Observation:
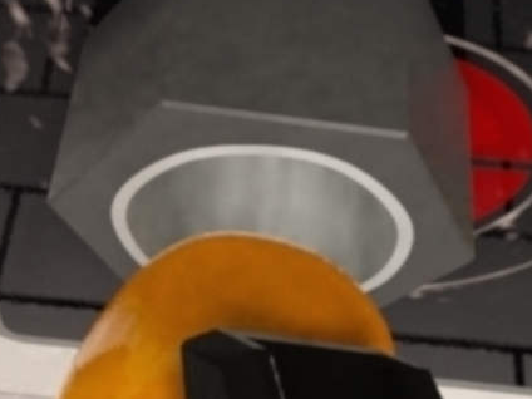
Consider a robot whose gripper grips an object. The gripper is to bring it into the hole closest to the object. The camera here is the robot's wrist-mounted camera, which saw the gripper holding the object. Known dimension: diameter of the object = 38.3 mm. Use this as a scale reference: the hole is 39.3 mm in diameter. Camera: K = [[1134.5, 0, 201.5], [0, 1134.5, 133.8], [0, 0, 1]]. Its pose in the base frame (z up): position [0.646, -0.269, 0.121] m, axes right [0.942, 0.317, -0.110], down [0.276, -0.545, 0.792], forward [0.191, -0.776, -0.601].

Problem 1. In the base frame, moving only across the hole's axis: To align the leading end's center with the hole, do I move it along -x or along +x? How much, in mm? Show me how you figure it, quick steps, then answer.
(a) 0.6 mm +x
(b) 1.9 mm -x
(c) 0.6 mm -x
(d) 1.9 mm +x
Move right ≈ -1.8 mm, along [0.95, 0.32, 0.00]
Move farther from the camera ≈ 11.2 mm, along [0.32, -0.95, 0.00]
x: -1.8 × 0.95 + 11.2 × 0.32 = 1.9 mm
Answer: d

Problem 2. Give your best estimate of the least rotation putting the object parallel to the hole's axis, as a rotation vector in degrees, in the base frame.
[7, 14, 0]

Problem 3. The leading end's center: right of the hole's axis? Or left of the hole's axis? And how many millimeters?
right, 1.8 mm

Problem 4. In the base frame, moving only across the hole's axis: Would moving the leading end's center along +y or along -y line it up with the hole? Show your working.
Move right ≈ -1.8 mm, along [0.95, 0.32, 0.00]
Move farther from the camera ≈ 11.2 mm, along [0.32, -0.95, 0.00]
y: -1.8 × 0.32 + 11.2 × -0.95 = -11.2 mm
Answer: -y

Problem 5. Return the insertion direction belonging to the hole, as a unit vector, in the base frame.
[0.00, 0.00, -1.00]

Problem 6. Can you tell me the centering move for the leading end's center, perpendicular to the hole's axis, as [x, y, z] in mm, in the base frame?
[1.8, -11.2, 0.0]

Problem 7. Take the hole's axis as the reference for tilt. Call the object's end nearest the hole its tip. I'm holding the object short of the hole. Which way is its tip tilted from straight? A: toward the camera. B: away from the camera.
B

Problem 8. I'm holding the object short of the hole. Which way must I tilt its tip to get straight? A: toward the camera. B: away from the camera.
A

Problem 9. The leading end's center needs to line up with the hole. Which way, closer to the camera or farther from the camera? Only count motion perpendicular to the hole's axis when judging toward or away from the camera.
farther

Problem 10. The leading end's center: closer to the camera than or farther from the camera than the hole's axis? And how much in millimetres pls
closer, 11.2 mm

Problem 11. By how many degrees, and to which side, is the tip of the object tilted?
11° to the right
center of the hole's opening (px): (260, 233)
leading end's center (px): (266, 308)
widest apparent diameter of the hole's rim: 273 px
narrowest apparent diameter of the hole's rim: 145 px
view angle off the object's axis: 51°
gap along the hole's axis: 18.3 mm
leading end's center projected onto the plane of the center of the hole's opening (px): (276, 191)
